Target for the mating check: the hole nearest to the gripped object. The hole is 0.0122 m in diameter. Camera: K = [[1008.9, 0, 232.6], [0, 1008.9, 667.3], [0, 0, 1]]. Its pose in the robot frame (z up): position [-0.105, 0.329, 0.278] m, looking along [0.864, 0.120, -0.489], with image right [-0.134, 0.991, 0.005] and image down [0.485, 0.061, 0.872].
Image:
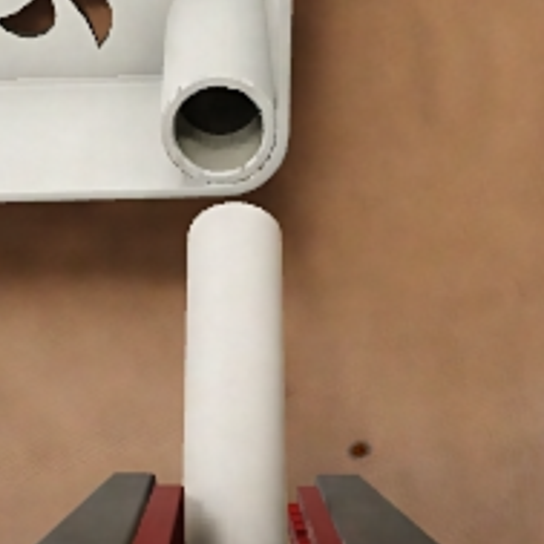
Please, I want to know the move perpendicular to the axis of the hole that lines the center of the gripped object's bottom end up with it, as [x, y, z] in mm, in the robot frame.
[-1.9, -2.4, 0.0]
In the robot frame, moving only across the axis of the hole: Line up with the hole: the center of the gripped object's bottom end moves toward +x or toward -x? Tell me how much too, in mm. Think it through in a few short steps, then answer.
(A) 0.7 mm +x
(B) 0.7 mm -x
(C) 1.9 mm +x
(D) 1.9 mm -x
Move to the right ≈ -2.1 mm, along [-0.13, 0.99, 0.00]
Move away from the viewer ≈ -2.2 mm, along [0.99, 0.13, 0.00]
x: -2.1 × -0.13 + -2.2 × 0.99 = -1.9 mm
=> D
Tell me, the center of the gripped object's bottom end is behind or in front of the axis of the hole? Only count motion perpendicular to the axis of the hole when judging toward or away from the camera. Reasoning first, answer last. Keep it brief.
Leading end at (234, 237), hole at (219, 132)
Gap along the axis ≈ 18.9 mm
Pushed straight in, it lands at (234, 147)
Its miss has a component of 15.3 px away from the viewer
Scale that way ≈ 6.8 px/mm
Offset = 15.3 / 6.8 = 2.2 mm
=> Behind
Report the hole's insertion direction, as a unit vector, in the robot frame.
[0.00, 0.00, -1.00]
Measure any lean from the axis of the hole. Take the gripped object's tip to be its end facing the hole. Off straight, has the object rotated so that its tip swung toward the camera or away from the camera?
Toward the camera
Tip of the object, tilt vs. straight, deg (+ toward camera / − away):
9°
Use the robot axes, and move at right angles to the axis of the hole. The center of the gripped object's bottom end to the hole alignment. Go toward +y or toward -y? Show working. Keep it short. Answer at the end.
Move to the right ≈ -2.1 mm, along [-0.13, 0.99, 0.00]
Move away from the viewer ≈ -2.2 mm, along [0.99, 0.13, 0.00]
y: -2.1 × 0.99 + -2.2 × 0.13 = -2.4 mm
=> -y
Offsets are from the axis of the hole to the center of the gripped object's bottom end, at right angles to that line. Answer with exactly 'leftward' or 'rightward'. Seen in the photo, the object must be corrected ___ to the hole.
leftward
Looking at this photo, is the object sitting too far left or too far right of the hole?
It's sitting too far right.
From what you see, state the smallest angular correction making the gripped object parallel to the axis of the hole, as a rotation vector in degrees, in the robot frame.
[1, -9, 0]
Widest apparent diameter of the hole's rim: 90 px
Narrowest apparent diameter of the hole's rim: 84 px
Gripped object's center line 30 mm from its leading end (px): (234, 433)
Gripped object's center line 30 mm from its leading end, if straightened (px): (236, 408)
